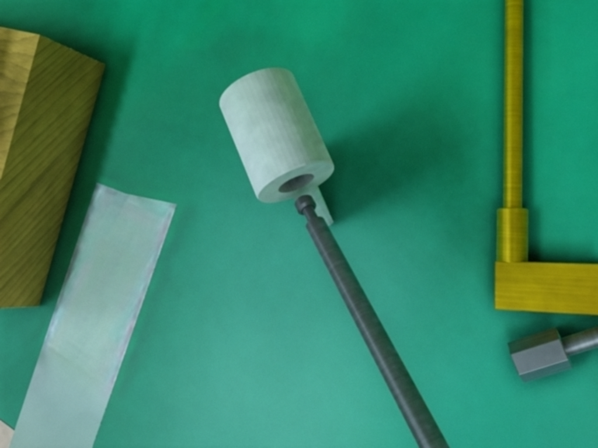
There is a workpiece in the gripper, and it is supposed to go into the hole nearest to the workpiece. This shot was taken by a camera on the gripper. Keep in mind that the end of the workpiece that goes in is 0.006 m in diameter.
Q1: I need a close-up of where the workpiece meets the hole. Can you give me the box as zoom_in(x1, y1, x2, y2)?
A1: zoom_in(210, 150, 390, 330)
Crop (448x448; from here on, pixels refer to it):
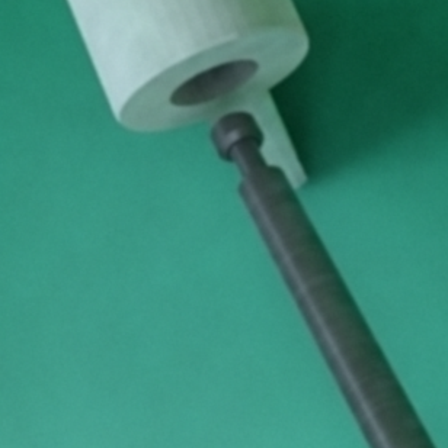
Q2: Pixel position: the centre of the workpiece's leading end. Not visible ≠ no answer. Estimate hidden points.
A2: (230, 125)
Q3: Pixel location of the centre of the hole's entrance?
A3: (214, 83)
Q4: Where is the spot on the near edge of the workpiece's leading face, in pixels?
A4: (223, 110)
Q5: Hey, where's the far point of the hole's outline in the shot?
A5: (220, 97)
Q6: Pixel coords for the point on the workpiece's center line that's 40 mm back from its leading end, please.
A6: (366, 380)
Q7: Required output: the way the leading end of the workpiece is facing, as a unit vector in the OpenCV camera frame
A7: [-0.35, -0.70, 0.63]
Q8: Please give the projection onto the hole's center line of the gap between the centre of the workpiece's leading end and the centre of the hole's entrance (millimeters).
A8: 3.3 mm
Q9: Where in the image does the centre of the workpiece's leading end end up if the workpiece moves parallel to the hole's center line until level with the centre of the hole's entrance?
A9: (220, 101)
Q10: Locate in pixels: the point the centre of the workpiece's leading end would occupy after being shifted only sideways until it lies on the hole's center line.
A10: (224, 107)
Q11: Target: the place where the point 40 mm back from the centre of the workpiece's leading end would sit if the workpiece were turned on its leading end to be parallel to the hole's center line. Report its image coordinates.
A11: (362, 431)
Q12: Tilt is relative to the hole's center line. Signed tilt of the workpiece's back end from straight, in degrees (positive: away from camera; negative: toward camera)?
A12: -24°
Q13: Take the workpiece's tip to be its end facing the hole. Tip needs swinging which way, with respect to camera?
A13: Toward the camera.
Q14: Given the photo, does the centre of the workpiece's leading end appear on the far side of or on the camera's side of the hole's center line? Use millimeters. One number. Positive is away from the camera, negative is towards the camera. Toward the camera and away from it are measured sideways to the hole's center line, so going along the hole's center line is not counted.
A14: 7.4
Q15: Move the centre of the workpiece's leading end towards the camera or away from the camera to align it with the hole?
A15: towards
